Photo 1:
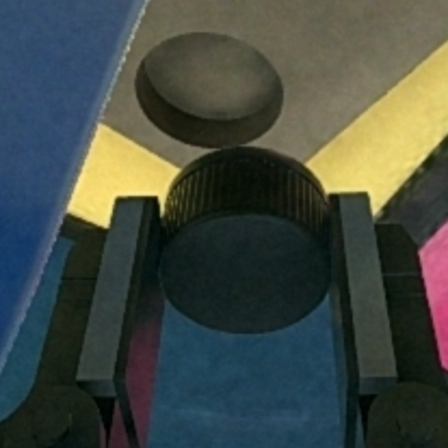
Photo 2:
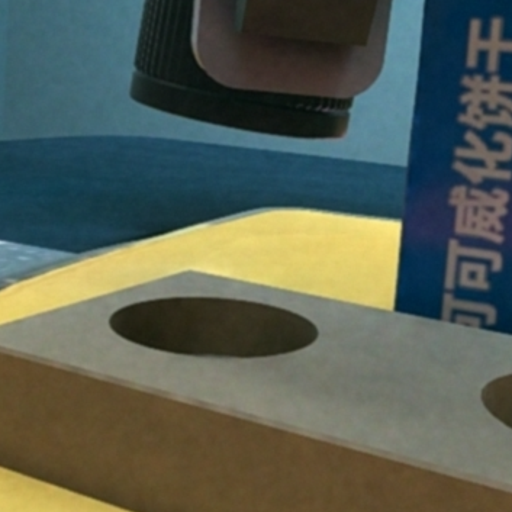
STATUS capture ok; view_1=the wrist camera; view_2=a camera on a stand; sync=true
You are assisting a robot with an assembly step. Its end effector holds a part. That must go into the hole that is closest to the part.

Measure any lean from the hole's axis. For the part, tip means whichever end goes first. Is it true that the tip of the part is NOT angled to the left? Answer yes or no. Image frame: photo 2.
no
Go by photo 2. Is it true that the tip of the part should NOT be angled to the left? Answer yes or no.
yes
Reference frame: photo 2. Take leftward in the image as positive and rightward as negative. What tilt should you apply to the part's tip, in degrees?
-6°
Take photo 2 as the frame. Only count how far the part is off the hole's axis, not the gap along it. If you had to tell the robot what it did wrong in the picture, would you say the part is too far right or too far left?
I'd say it's too far right.
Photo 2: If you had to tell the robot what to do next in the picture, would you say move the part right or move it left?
I'd say move it left.
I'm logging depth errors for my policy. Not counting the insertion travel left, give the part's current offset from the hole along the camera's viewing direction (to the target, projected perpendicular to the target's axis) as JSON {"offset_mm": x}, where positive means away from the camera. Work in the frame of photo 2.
{"offset_mm": -11}
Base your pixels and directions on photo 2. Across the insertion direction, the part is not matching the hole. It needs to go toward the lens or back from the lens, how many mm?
Back from the lens, 11 mm.
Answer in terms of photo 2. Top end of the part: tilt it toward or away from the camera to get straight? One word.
away
